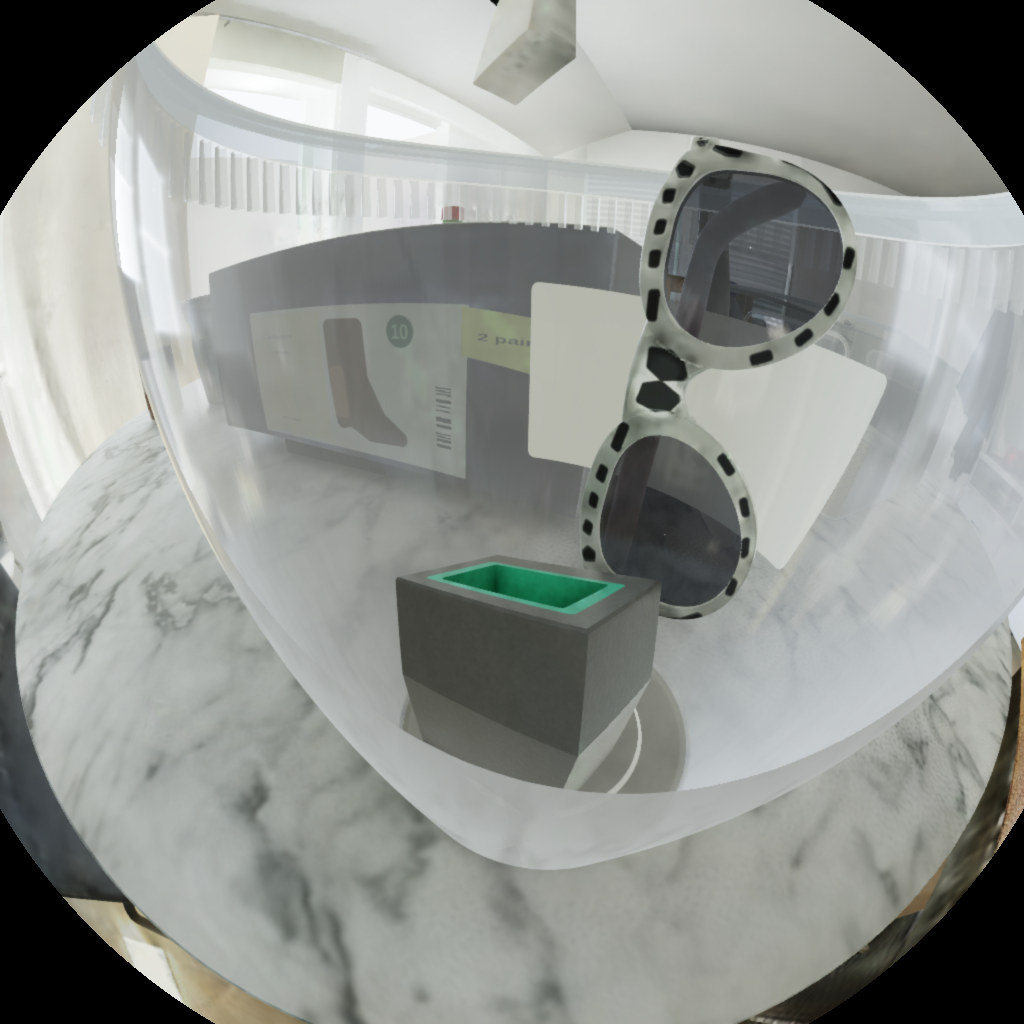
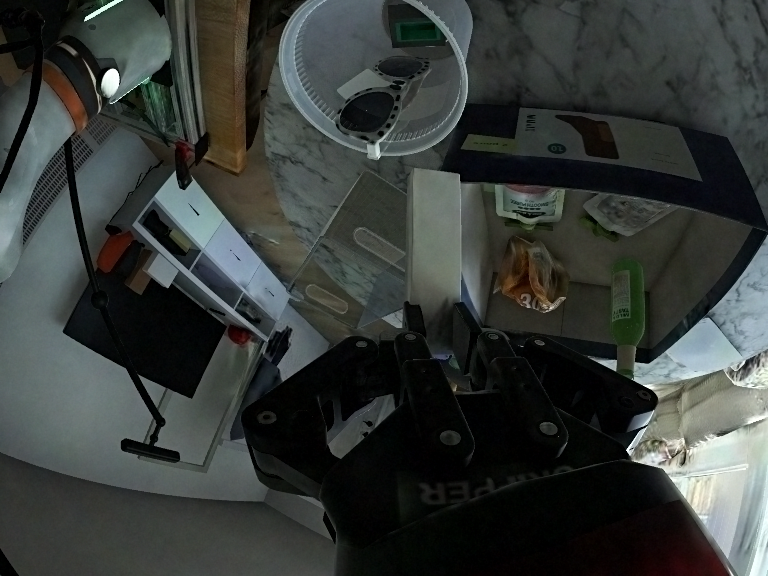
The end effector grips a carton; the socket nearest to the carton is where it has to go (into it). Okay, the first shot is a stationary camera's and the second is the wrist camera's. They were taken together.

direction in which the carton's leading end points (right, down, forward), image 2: [0.03, -1.00, 0.08]
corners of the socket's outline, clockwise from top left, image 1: (440, 578), (495, 564), (609, 584), (563, 608)
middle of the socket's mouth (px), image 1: (523, 582)
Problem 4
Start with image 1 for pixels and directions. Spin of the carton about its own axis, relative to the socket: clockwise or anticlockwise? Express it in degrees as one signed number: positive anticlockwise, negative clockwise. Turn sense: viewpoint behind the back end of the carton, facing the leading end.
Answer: -16
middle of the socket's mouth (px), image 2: (418, 31)
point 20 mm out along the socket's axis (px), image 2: (420, 47)
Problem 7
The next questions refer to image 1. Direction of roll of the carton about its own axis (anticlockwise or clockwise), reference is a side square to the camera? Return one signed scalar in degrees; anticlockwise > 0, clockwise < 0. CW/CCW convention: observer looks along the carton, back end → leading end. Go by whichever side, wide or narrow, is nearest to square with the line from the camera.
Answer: 30
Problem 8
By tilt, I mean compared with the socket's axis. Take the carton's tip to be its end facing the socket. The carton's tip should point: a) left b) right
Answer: b
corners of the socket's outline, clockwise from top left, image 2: (399, 24), (436, 22), (436, 38), (400, 40)
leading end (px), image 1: (521, 70)
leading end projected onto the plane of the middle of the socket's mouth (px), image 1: (521, 583)
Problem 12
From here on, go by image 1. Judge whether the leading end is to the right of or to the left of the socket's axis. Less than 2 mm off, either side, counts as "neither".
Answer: neither
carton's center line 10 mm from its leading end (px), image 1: (524, 54)
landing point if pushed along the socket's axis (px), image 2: (418, 30)
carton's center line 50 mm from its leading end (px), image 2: (433, 264)
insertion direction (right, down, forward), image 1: [-0.01, 1.00, 0.09]
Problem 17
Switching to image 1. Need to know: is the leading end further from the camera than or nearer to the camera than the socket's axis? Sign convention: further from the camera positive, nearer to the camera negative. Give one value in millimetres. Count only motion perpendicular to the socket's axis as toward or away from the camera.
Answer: -0.5
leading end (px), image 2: (433, 175)
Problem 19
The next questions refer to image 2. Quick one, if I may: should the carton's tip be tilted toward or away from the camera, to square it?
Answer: Away
